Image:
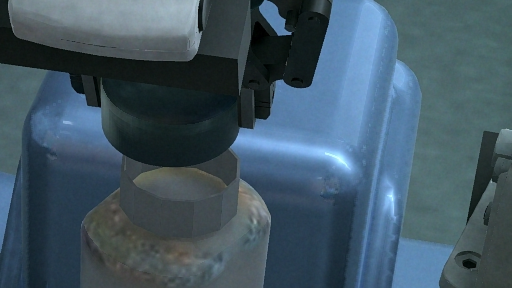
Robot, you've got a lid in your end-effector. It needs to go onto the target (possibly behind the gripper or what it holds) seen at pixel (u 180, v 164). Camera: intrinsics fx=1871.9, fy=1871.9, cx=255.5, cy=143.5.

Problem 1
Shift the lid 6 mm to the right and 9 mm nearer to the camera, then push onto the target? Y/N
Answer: No. That move goes the wrong way. Swing the lid's tail end 4.3° further from the camera, pivoting on its bottom. Shift the lid 6 mm to the right and 9 mm further from the camera. Then guide it straight on.

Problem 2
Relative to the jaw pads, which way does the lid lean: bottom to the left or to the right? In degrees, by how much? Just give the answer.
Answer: Left, 0.3°
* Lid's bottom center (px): [170, 122]
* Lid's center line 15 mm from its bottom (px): [171, 95]
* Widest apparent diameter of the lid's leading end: 139 px
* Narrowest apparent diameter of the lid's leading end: 89 px
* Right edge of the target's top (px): [241, 168]
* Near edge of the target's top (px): [178, 202]
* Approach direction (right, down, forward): [-0.07, 0.81, 0.59]
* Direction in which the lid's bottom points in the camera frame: [-0.05, 0.76, 0.65]
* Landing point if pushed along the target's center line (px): [167, 176]
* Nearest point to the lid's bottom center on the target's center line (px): [184, 110]
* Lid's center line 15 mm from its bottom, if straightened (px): [172, 94]
